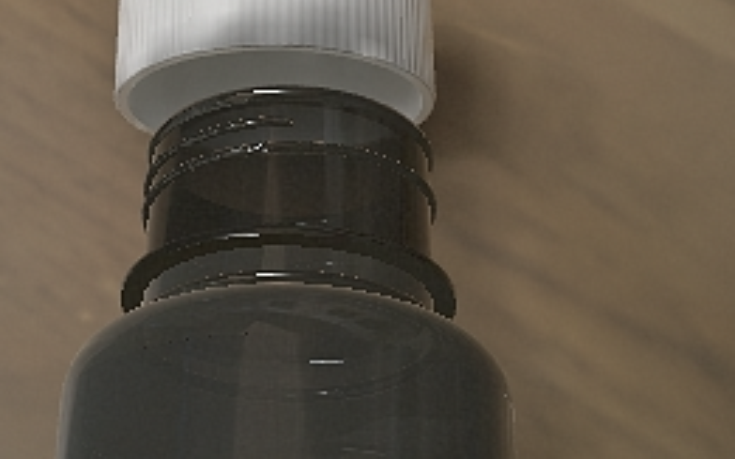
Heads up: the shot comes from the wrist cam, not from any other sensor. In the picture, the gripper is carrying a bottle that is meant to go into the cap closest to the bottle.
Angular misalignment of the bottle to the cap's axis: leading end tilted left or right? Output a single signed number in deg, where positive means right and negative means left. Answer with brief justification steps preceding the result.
Leading end at (290, 155)
30 mm back along its center line: (286, 409)
If it were straight, that would be at (290, 422)
The difference has a component of 4.0 px left
At about 9.52 px/mm, that's 4.0 / 9.52 = 0.4 mm
Its back end leans asin(0.4 / 30) = 1° that way, so its leading end points right
Answer: +1
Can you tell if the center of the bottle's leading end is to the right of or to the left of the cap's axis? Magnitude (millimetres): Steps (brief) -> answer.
Leading end at (290, 155), cap at (274, 105)
Gap along the axis ≈ 5.5 mm
Pushed straight in, it lands at (290, 110)
Its miss has a component of 15.4 px right
Scale that way ≈ 8.67 px/mm
Offset = 15.4 / 8.67 = 1.8 mm
Answer: 1.8 mm right
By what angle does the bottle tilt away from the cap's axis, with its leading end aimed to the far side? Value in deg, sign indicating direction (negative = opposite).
+10
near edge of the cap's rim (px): (274, 48)
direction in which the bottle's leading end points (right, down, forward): [0.03, -0.82, 0.57]
